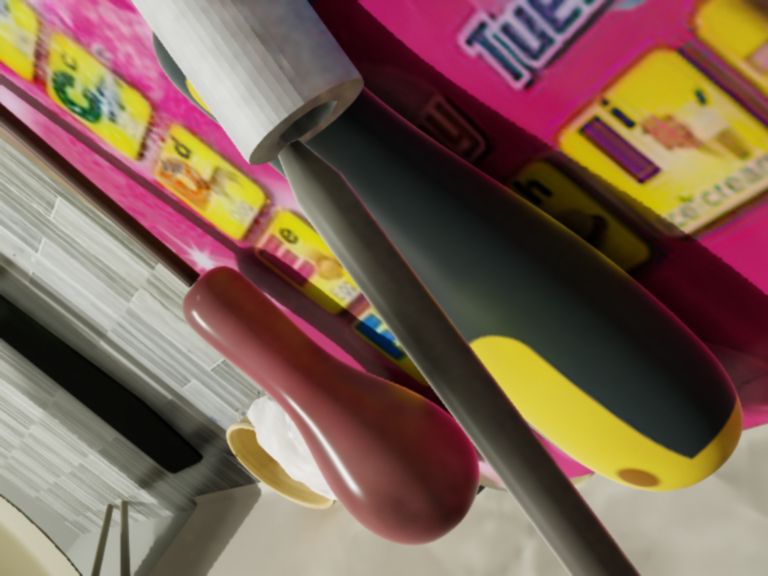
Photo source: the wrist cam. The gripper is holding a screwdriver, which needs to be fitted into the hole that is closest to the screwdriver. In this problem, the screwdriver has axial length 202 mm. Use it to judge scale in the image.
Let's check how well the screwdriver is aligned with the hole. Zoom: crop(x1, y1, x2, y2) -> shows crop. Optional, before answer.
crop(130, 60, 380, 310)
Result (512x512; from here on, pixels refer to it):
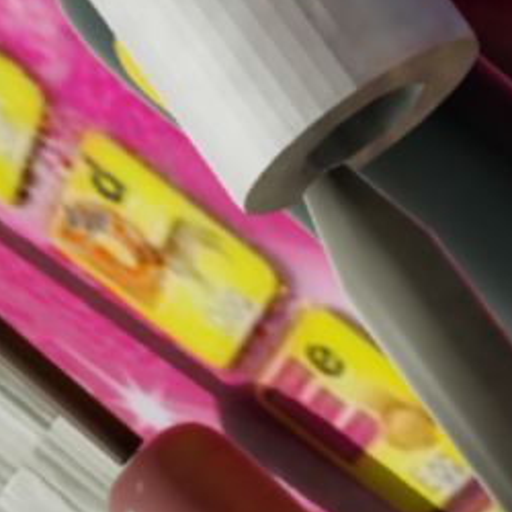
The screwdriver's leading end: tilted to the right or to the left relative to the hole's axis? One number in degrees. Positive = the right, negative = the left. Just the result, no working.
-0.9
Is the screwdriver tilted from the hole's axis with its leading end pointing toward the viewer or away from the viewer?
Away
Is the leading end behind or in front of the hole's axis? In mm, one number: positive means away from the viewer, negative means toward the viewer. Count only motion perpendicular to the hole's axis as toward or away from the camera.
0.5
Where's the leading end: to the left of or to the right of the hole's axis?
Left
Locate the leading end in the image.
[325, 180]
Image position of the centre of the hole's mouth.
[362, 129]
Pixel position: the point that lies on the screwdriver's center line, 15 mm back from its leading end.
[479, 388]
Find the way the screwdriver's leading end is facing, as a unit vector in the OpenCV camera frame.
[-0.59, -0.80, 0.07]
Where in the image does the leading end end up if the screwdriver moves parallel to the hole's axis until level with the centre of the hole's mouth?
[315, 165]
